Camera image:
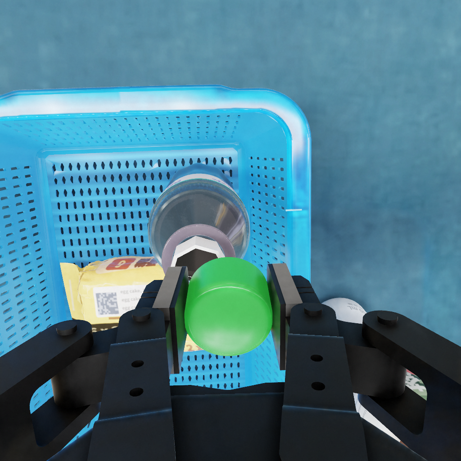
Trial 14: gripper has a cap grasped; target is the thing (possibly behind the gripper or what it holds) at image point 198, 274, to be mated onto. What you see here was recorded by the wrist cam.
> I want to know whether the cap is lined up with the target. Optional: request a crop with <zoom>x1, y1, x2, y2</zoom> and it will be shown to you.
<zoom>100, 160, 310, 370</zoom>
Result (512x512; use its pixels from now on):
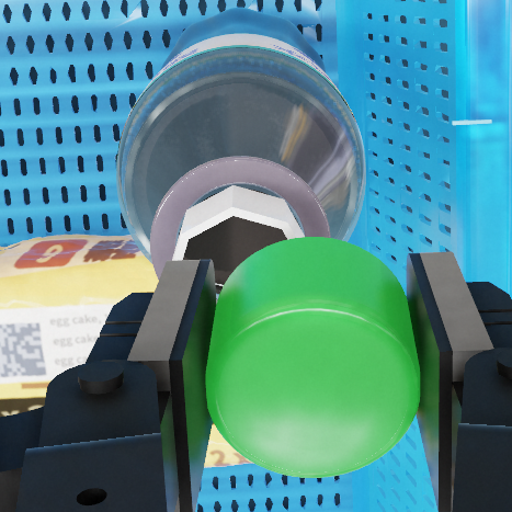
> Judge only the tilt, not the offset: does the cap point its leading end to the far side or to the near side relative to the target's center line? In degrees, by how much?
Near side, 11 degrees
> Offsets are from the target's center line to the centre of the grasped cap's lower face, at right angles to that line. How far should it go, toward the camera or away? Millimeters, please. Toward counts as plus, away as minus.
+3.0 mm
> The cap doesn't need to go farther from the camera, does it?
No, it doesn't.
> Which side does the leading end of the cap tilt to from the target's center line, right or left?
Right
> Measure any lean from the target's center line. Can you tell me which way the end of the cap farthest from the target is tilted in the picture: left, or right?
Left
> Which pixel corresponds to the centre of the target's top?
[240, 279]
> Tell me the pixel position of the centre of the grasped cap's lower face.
[312, 323]
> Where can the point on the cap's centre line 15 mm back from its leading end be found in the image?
[313, 379]
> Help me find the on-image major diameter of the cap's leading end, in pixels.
195 px
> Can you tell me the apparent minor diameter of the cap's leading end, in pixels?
166 px
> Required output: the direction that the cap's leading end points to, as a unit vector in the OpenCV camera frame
[-0.01, -0.40, 0.92]
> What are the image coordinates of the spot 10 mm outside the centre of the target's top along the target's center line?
[240, 298]
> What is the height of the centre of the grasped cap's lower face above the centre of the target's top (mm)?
16.0 mm
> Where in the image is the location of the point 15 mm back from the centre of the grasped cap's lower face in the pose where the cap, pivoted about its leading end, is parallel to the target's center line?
[319, 361]
